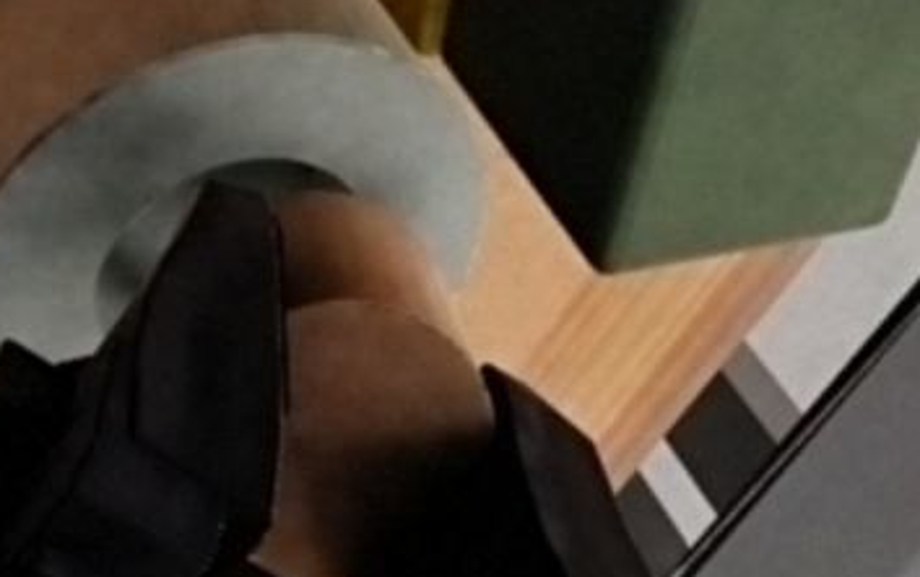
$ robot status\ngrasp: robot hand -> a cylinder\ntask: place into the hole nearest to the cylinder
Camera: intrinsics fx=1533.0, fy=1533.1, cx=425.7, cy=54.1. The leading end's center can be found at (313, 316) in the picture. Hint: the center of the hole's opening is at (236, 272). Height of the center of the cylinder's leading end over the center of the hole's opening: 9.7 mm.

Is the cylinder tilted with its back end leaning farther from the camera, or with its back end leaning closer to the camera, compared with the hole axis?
Closer
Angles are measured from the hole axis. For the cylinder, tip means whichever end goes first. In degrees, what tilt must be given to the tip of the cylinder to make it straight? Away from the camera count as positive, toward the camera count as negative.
-24°
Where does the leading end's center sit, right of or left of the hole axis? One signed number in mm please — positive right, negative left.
5.3
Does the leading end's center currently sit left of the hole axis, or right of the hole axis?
Right
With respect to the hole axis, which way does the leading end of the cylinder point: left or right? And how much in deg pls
8 degrees right
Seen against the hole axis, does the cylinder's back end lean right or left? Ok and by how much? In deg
8 degrees left
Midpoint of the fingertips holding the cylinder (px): (343, 367)
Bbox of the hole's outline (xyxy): [95, 158, 368, 377]
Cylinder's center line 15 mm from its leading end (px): (323, 381)
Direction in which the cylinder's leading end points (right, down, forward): [-0.14, -0.25, 0.96]
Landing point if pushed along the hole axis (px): (283, 257)
